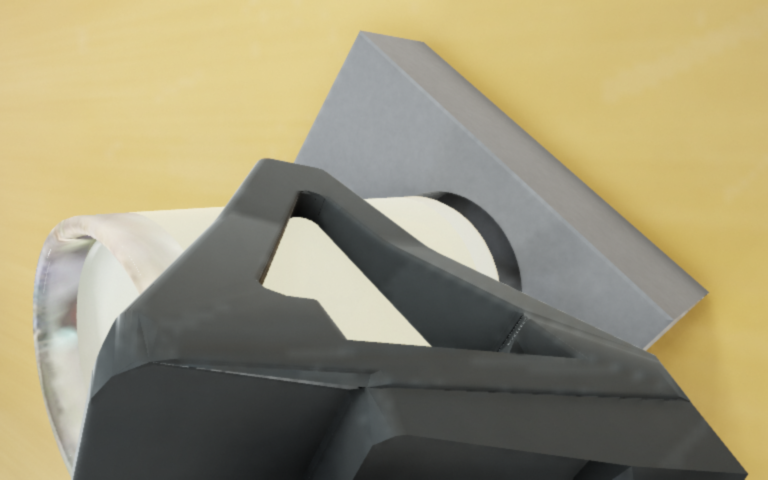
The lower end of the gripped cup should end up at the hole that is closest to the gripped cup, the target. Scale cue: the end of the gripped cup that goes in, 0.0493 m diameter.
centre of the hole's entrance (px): (439, 281)
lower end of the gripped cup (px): (426, 286)
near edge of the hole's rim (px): (516, 257)
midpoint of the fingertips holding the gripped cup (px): (254, 271)
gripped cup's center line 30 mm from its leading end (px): (344, 310)
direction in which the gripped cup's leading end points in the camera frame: [0.67, -0.13, 0.73]
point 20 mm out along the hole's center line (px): (394, 296)
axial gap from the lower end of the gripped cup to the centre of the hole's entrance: 9.8 mm
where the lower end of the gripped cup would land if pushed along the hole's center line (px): (447, 279)
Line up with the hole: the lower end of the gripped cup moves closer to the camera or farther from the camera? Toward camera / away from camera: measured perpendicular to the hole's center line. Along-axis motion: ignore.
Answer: farther
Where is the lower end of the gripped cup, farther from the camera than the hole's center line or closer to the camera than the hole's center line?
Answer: closer
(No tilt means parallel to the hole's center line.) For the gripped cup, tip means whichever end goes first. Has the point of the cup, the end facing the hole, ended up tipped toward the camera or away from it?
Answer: Toward the camera
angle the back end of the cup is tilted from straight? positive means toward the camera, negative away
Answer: -2.7°
